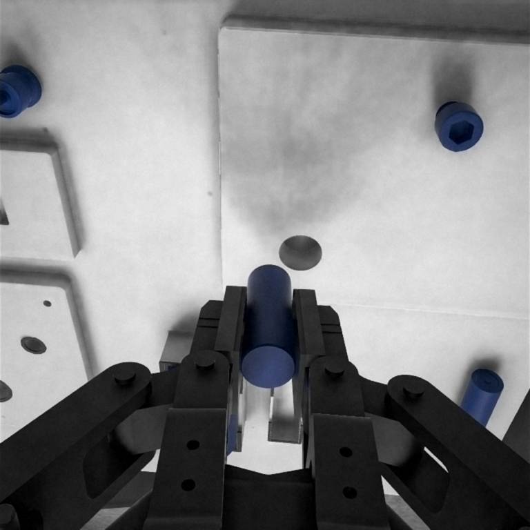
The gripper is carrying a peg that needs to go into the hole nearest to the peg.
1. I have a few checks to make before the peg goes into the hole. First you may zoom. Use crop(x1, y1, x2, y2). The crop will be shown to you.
crop(170, 180, 400, 410)
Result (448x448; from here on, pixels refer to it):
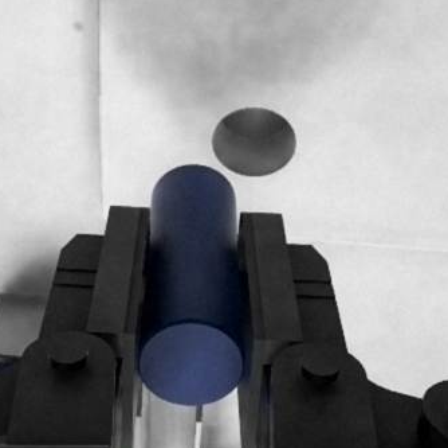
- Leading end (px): [193, 200]
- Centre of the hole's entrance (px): [254, 143]
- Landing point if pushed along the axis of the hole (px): [199, 150]
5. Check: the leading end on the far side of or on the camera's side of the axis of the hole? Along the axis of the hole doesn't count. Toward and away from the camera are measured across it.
Far side
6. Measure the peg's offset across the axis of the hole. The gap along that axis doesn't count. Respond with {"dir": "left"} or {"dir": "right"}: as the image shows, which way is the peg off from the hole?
{"dir": "left"}
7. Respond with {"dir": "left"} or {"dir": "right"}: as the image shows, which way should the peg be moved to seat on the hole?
{"dir": "right"}
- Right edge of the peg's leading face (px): [235, 203]
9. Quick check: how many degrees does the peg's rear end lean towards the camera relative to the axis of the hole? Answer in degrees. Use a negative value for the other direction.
9
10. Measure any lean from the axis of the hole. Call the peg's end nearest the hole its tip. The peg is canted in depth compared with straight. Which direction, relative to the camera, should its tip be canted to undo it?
Toward the camera
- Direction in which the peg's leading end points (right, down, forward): [0.01, -0.46, 0.89]
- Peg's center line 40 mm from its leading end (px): [191, 328]
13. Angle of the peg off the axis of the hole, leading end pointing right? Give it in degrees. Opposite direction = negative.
-3
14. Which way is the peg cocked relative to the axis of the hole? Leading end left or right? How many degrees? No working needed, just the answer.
Left, 3 degrees
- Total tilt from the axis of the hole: 10 degrees
